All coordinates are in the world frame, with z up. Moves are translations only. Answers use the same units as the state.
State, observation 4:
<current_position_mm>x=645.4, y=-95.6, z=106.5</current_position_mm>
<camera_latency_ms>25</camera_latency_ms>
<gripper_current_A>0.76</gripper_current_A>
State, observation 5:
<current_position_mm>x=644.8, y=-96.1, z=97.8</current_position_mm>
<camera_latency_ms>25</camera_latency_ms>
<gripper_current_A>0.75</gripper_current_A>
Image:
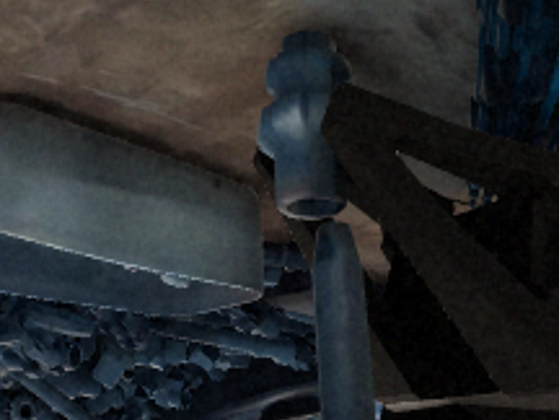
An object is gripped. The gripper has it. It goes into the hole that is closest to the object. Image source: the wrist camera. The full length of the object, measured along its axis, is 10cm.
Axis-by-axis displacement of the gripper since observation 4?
x=-0.6, y=-0.5, z=-8.7
